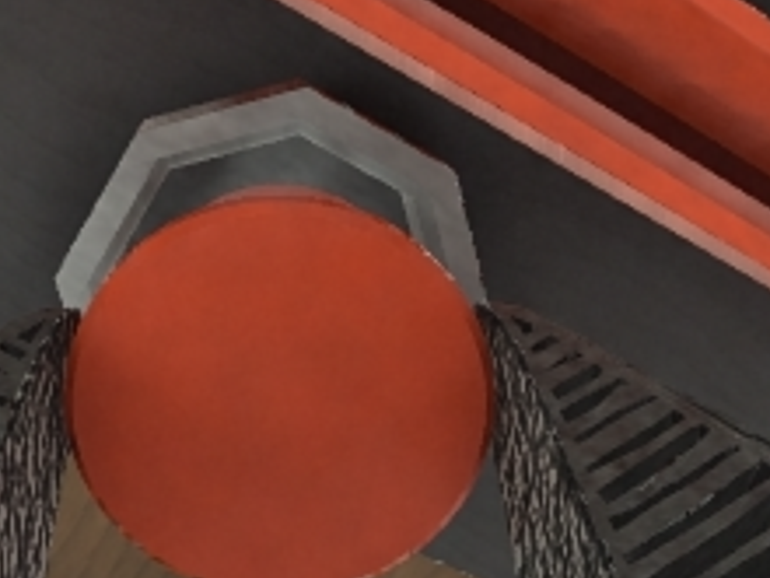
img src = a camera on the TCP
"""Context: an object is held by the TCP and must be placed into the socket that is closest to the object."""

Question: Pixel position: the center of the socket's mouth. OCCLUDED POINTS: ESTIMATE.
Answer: [275, 306]

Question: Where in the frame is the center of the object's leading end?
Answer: [279, 314]

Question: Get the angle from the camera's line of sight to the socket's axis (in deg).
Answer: 16

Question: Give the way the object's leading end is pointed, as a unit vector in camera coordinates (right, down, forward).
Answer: [-0.01, -0.02, 1.00]

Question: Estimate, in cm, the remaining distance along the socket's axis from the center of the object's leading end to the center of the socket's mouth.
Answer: 1.03 cm

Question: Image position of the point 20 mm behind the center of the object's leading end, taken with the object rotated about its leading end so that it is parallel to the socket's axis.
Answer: [290, 367]

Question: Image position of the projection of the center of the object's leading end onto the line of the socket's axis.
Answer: [280, 329]

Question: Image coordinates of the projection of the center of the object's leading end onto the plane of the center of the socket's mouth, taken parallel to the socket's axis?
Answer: [274, 292]

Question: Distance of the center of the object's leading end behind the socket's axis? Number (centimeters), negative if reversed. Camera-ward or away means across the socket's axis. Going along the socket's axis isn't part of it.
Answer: -0.20

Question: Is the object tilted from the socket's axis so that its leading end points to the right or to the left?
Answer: Right

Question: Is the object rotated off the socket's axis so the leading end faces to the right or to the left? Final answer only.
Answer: Right
